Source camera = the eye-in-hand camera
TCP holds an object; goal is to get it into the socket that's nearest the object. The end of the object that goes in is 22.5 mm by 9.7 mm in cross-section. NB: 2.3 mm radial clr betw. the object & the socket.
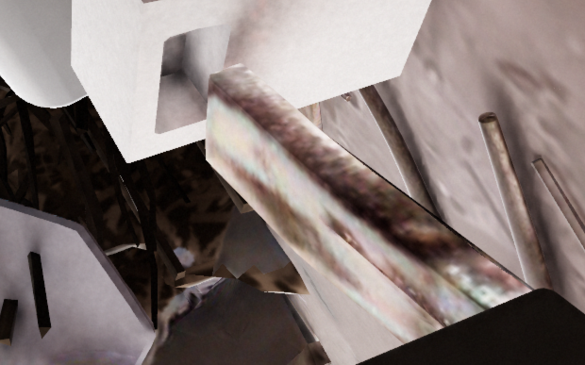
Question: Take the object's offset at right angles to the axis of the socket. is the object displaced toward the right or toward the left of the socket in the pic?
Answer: toward the right
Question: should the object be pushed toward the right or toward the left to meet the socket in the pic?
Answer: toward the left
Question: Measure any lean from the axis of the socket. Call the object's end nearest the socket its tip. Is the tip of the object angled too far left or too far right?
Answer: Too far left
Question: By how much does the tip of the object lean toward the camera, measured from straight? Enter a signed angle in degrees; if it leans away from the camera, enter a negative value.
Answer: -2°
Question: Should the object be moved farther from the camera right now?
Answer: No
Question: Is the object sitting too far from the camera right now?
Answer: Yes
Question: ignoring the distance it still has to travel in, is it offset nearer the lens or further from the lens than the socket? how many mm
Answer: further from the lens, 9.4 mm
